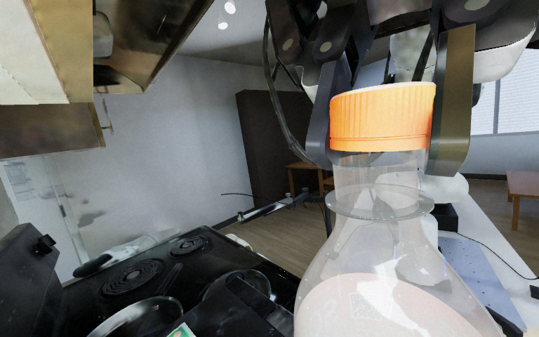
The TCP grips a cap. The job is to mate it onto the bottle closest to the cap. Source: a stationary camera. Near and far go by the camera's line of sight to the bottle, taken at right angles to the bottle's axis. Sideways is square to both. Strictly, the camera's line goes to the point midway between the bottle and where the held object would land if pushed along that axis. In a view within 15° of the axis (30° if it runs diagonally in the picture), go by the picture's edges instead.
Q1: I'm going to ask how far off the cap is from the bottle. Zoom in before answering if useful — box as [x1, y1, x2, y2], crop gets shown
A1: [260, 40, 470, 250]
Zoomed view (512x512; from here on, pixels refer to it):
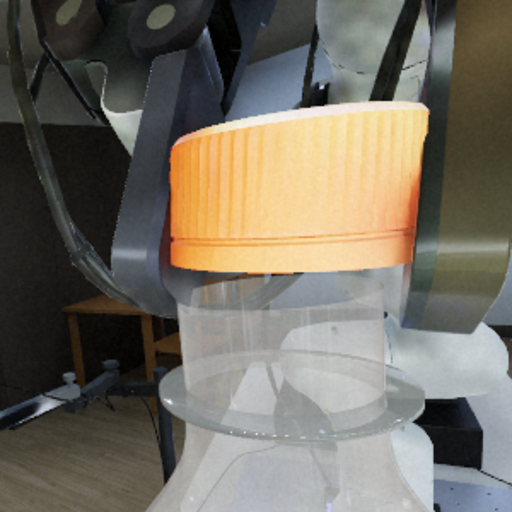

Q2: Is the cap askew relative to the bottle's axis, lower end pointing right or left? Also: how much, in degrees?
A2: left, 4 deg

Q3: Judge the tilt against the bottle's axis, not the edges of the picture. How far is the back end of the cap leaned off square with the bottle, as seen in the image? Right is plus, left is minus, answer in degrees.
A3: 4°

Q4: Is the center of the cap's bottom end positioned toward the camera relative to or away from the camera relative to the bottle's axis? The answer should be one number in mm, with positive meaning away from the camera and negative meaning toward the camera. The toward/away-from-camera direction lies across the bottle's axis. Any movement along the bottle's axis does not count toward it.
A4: 0.0

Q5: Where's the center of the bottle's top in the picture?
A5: (276, 379)

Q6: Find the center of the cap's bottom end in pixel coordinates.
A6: (283, 257)

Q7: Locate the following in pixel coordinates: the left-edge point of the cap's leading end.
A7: (171, 260)

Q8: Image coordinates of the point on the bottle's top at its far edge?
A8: (275, 346)

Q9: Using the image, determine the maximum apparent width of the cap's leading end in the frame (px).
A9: 253 px

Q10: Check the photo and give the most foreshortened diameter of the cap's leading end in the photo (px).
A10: 26 px

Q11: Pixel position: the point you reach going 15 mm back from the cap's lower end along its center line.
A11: (286, 141)

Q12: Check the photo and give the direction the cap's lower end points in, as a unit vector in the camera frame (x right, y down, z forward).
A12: [0.08, 0.98, 0.20]

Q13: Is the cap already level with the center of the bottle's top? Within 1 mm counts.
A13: no

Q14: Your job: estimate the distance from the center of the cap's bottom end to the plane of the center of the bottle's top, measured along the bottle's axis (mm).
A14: 17.5 mm

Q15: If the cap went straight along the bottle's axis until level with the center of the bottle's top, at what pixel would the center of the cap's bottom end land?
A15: (289, 379)
